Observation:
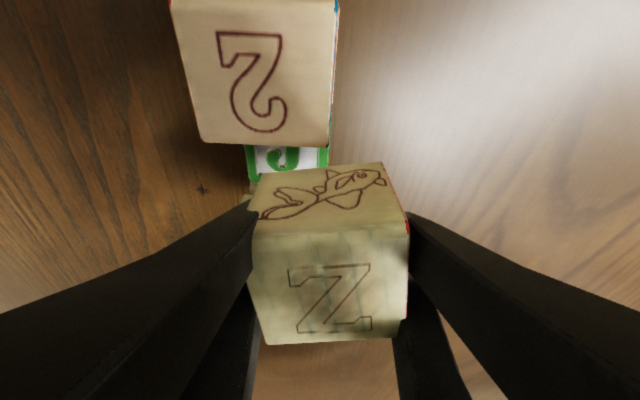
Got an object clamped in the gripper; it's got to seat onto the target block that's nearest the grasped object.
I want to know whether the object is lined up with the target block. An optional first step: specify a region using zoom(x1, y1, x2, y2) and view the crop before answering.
zoom(120, 30, 460, 370)
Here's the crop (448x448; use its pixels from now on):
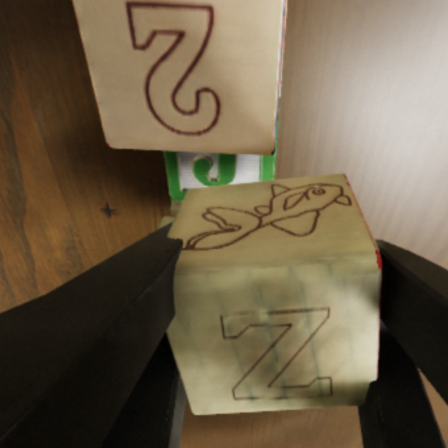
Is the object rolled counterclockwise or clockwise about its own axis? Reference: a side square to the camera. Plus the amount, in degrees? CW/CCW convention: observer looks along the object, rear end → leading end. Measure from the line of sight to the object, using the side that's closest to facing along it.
5° counterclockwise
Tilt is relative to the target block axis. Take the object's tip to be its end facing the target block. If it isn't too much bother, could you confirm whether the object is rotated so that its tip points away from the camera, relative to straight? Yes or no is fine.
Yes
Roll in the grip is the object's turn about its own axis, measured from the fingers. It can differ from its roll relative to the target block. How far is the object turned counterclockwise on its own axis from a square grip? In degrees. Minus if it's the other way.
9
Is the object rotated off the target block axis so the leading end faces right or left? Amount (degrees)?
1° right
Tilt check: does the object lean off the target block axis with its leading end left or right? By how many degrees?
1° right
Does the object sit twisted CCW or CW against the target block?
It sits twisted 9° CCW.
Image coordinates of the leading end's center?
(273, 242)
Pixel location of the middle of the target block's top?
(219, 159)
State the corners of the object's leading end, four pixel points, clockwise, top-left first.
(189, 185), (344, 170), (345, 291), (215, 301)
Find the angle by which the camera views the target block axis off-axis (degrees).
31
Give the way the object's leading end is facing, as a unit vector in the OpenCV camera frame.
[0.02, -0.49, 0.87]
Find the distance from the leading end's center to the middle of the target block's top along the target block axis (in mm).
30.6
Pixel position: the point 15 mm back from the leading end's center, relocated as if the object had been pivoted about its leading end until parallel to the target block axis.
(273, 297)
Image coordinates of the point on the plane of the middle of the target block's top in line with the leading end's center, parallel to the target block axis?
(273, 167)
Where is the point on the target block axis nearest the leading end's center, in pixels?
(203, 233)
